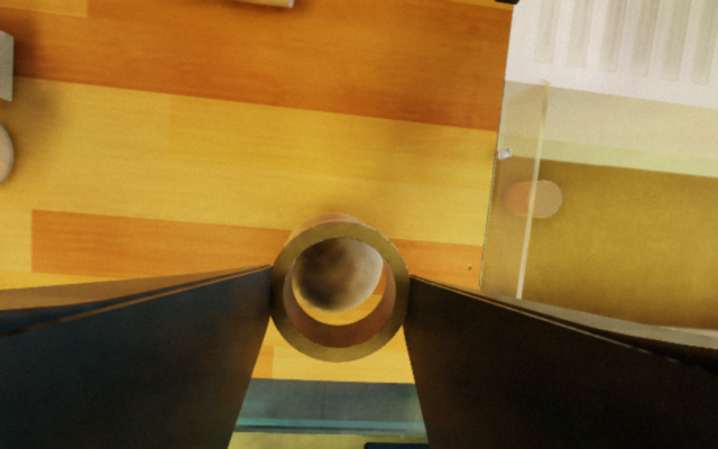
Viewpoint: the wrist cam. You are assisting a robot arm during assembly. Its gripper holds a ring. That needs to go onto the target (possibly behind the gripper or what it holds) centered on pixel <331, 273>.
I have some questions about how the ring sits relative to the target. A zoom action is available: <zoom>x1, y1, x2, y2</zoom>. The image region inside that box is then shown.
<zoom>240, 160, 460, 380</zoom>
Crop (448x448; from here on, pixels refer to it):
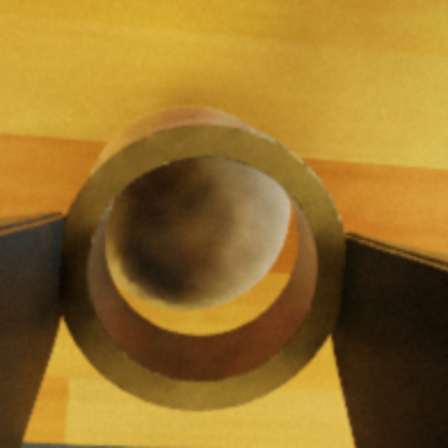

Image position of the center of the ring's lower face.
(202, 241)

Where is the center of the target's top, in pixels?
(186, 230)

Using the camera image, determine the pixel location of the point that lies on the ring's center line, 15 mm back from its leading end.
(204, 269)

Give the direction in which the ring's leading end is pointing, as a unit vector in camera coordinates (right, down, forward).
[-0.08, -0.08, 0.99]

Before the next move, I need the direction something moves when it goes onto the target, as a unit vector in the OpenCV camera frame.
[-0.07, -0.08, 0.99]

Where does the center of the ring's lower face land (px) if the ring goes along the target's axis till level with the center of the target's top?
(202, 239)

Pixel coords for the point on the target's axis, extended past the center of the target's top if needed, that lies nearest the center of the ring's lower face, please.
(186, 232)

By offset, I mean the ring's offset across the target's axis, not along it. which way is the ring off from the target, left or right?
right

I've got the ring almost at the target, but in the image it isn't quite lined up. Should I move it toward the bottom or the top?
top

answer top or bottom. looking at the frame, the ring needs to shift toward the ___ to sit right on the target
top

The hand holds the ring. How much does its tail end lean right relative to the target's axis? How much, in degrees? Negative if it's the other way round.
0.7
